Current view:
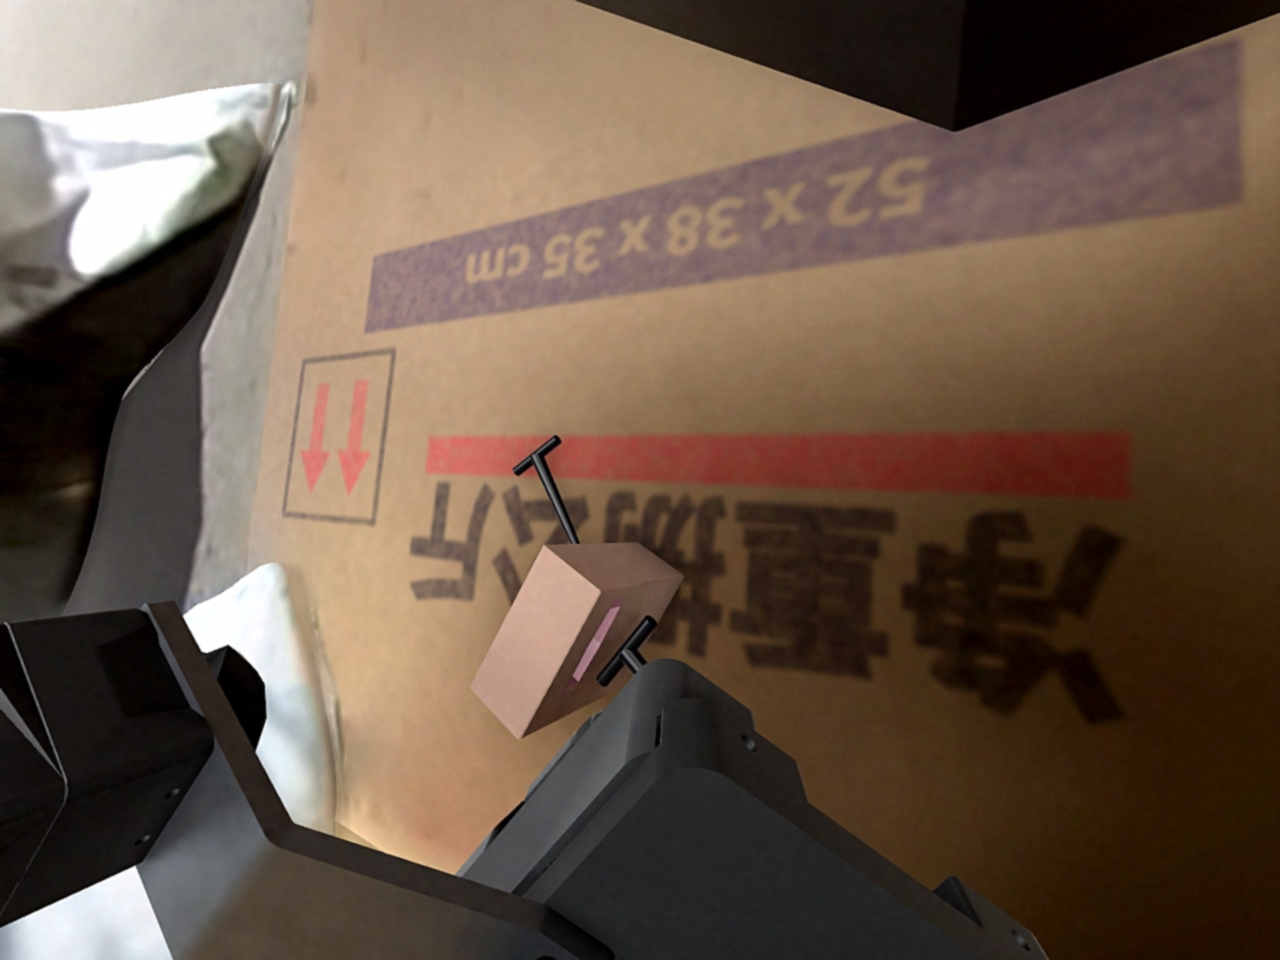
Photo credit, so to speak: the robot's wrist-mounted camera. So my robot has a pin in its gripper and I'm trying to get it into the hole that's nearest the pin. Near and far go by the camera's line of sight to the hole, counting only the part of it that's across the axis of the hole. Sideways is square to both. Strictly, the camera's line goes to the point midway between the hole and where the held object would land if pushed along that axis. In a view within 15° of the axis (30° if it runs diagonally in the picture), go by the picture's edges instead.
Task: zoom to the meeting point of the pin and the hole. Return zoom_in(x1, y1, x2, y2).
zoom_in(520, 560, 710, 750)
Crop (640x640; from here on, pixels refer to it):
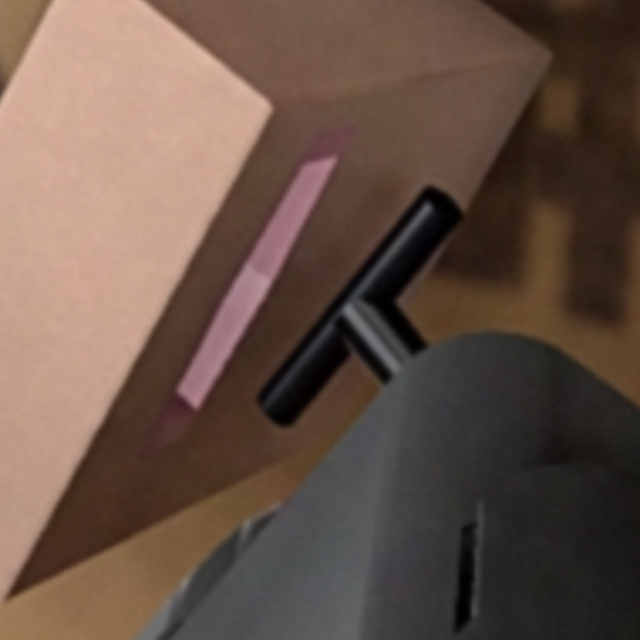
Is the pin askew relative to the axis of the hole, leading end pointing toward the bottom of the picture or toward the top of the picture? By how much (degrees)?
up, 10°
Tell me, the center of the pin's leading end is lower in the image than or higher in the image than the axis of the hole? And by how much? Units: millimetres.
higher, 5.9 mm
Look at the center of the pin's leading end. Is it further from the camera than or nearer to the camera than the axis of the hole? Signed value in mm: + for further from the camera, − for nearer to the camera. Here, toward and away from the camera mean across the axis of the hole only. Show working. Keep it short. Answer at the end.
Leading end at (343, 288), hole at (248, 291)
Gap along the axis ≈ 6.0 mm
Pushed straight in, it lands at (299, 251)
Its miss has a component of 14.4 px further from the camera
Scale that way ≈ 3.49 px/mm
Offset = 14.4 / 3.49 = 4.1 mm
Answer: 4.1
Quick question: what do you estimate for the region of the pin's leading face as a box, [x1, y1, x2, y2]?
[249, 183, 438, 392]
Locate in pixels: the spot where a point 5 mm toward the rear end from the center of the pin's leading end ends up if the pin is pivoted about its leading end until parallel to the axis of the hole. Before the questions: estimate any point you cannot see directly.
(381, 321)
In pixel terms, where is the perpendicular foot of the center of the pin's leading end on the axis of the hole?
(293, 330)
